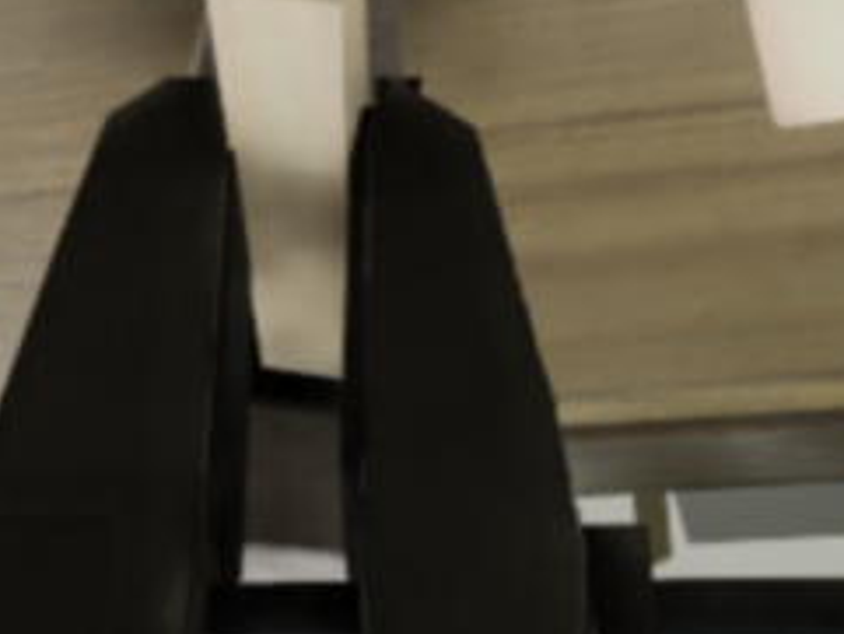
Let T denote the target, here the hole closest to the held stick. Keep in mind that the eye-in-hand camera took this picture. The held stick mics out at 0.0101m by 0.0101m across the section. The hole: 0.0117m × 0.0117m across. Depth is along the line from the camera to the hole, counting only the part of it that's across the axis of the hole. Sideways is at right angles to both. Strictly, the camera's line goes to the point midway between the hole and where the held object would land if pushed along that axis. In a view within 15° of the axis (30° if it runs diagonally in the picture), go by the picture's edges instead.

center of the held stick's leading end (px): [317, 326]
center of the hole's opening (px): [285, 343]
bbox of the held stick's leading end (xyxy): [261, 273, 371, 382]
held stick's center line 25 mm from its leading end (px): [308, 217]
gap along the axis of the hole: 3.8 mm
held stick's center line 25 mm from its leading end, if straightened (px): [370, 214]
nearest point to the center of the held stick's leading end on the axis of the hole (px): [292, 328]
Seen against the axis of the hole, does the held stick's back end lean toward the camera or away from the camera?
toward
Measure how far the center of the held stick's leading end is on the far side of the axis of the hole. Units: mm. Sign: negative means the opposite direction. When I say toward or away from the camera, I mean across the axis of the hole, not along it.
1.5
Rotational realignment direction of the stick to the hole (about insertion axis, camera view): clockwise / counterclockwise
counterclockwise
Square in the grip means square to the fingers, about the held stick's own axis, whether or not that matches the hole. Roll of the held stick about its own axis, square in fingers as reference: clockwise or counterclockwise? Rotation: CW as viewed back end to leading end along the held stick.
clockwise
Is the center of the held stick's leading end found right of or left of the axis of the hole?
right
